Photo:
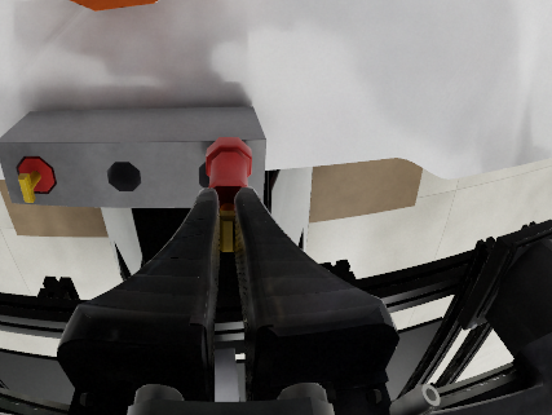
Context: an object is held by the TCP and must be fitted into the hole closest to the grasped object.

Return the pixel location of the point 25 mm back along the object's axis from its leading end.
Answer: [228, 186]
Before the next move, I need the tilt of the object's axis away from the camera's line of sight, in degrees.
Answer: 27
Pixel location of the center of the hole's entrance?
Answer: [222, 175]
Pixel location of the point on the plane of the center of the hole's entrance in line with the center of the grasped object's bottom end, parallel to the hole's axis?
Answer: [228, 150]
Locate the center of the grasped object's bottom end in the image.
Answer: [228, 156]
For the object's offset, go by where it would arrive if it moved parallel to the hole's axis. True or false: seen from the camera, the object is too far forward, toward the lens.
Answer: True
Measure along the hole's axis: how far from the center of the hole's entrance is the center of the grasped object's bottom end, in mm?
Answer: 5 mm
